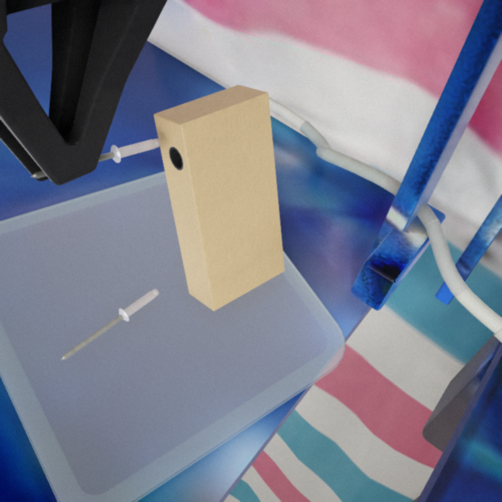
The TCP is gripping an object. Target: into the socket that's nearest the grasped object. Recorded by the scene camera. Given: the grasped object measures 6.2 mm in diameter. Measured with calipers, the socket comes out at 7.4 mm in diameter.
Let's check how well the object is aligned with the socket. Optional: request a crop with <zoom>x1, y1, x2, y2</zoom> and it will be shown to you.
<zoom>70, 80, 220, 230</zoom>
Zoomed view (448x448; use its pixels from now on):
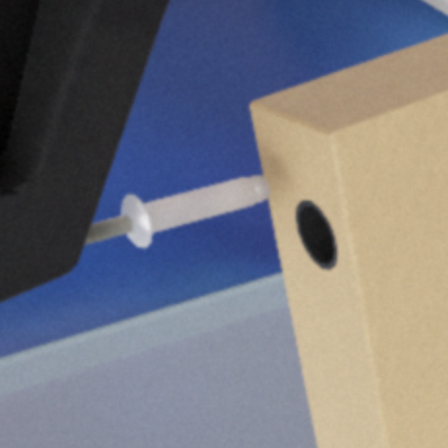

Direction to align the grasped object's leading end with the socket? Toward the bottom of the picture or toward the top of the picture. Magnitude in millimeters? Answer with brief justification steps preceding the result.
Leading end at (267, 186), socket at (316, 235)
Gap along the axis ≈ 3.2 mm
Pushed straight in, it lands at (290, 177)
Its miss has a component of 63.1 px toward the top of the picture
Scale that way ≈ 8.58 px/mm
Offset = 63.1 / 8.58 = 7.4 mm
So: down, 7.4 mm

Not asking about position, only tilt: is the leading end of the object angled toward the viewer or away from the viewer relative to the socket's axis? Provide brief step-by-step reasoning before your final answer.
Leading end at (267, 186)
20 mm back along its center line: (116, 226)
If it were straight, that would be at (117, 242)
The difference has a component of 4.5 px toward the viewer
At about 3.25 px/mm, that's 4.5 / 3.25 = 1.4 mm
Its rear end leans asin(1.4 / 20) = 4° that way, so its leading end points away from the viewer
So: away

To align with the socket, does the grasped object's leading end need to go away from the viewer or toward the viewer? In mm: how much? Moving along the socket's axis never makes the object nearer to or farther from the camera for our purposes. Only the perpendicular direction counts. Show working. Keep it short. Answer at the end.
Leading end at (267, 186), socket at (316, 235)
Gap along the axis ≈ 3.2 mm
Pushed straight in, it lands at (290, 177)
Its miss has a component of 2.6 px away from the viewer
Scale that way ≈ 3.78 px/mm
Offset = 2.6 / 3.78 = 0.7 mm
So: toward, 0.7 mm

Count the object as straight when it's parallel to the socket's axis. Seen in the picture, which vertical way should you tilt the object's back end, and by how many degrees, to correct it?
Down, 5°

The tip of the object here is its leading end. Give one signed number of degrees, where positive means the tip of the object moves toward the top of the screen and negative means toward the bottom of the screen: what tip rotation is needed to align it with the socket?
5

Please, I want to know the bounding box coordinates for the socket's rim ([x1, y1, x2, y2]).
[299, 206, 334, 263]

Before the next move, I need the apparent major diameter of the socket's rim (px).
62 px

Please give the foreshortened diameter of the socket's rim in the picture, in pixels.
27 px

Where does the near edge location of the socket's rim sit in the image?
(329, 230)

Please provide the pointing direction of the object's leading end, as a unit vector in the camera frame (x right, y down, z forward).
[0.76, -0.33, 0.56]

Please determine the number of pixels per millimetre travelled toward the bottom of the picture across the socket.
8.5

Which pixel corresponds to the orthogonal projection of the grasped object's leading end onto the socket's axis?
(293, 244)

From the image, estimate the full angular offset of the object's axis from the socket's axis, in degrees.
6 degrees
